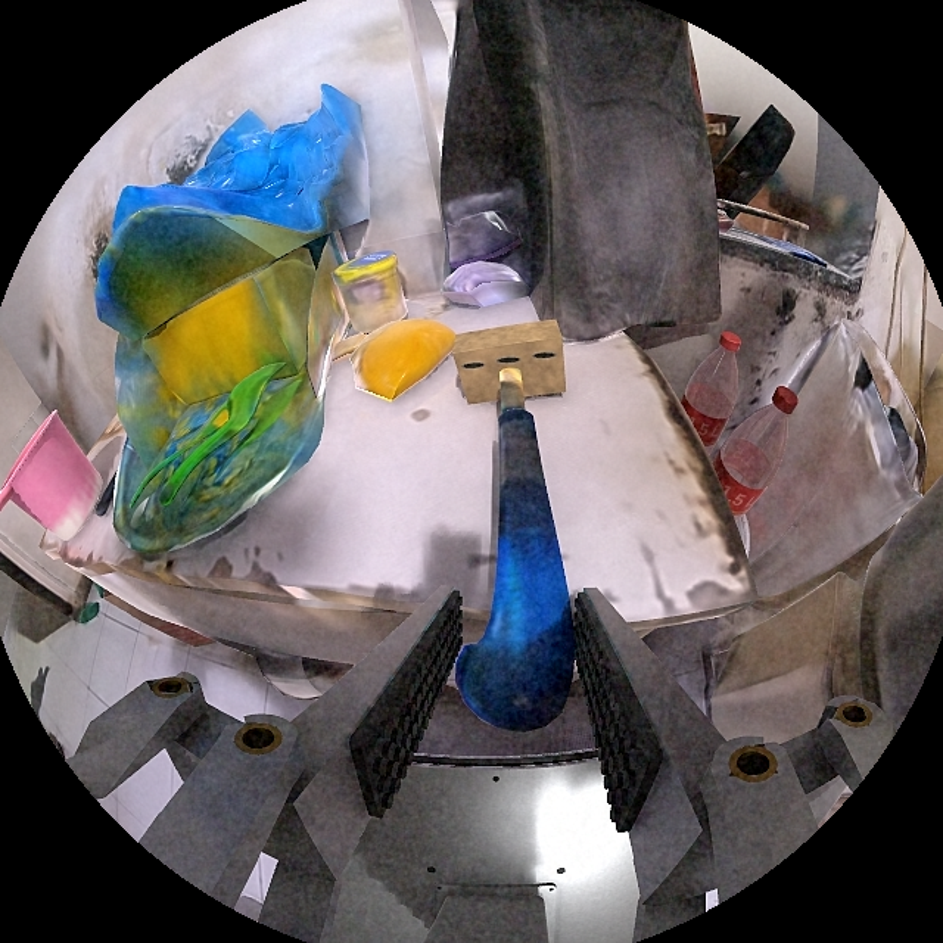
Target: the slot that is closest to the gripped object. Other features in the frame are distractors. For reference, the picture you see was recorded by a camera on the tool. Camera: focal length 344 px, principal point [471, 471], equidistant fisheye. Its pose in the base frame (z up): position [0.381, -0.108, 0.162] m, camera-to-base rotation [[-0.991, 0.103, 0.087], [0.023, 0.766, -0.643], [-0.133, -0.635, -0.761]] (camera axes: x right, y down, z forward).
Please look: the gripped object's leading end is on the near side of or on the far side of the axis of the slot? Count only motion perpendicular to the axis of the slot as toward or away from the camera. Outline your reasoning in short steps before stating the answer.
Leading end at [509, 368], slot at [508, 360]
Gap along the axis ≈ 17.2 mm
Pushed straight in, it lands at [508, 354]
Its miss has a component of 5.8 px to the near side
Scale that way ≈ 1.25 px/mm
Offset = 5.8 / 1.25 = 4.6 mm
Answer: near side

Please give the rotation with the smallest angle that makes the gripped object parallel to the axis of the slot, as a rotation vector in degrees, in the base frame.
[-3, 0, -1]

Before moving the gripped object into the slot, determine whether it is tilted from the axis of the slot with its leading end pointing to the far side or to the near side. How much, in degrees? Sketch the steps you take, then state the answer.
If it were straight, the gripped object would be seen about 33° from end-on
It's seen about 30° from end-on
Its back end leans 33 - 30 = 3° to the near side, so its leading end points to the far side
Answer: far side, 3°

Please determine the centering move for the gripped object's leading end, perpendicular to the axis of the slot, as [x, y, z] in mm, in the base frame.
[0.5, 0.0, -4.6]

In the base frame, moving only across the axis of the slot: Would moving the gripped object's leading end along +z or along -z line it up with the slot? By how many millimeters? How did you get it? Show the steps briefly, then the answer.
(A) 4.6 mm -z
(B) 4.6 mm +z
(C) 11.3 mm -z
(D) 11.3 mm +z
Move right ≈ -0.5 mm, along [-1.00, 0.07, -0.01]
Move to the far side ≈ 4.6 mm, along [0.01, 0.00, -1.00]
z: -0.5 × -0.01 + 4.6 × -1.0 = -4.6 mm
Answer: A

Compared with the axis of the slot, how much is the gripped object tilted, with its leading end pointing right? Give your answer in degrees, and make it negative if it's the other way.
-1
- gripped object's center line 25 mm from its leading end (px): [511, 389]
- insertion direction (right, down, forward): [0.05, -0.77, 0.64]
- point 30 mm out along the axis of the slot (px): [510, 385]
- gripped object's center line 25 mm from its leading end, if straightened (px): [511, 391]
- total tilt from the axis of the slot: 3°
